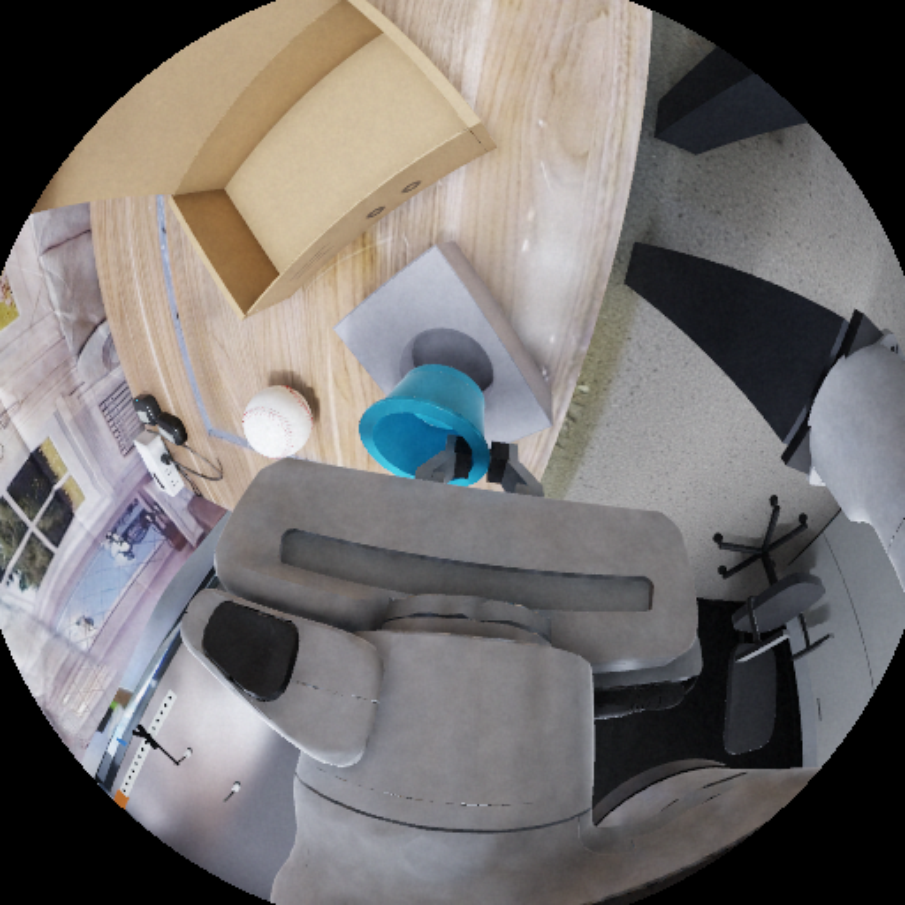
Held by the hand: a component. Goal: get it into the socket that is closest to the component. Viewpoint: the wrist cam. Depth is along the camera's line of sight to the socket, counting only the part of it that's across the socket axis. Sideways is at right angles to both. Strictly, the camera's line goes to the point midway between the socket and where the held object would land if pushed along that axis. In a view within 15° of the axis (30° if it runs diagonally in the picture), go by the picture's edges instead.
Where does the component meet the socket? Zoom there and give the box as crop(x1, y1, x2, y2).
crop(380, 280, 600, 500)
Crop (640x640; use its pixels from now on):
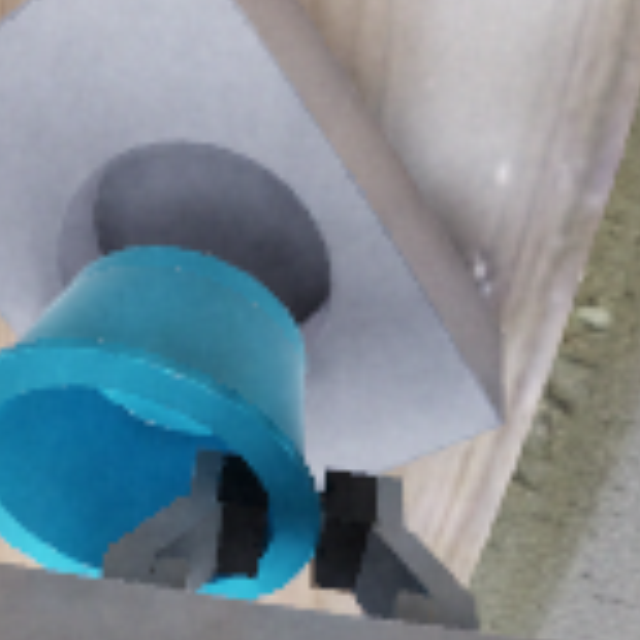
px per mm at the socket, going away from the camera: 3.8
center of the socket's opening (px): (190, 274)
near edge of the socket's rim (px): (257, 162)
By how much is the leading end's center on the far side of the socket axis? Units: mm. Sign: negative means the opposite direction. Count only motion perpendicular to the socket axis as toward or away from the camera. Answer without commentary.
+5
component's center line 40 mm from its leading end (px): (125, 487)
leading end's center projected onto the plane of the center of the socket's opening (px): (203, 306)
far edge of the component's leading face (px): (137, 414)
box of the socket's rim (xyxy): [57, 140, 331, 394]
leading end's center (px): (181, 346)
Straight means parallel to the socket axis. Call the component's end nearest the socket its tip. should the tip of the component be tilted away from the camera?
yes
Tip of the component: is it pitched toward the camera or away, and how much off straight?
Toward, 12°
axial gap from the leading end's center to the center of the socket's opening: 20 mm
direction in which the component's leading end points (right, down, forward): [0.25, -0.77, 0.59]
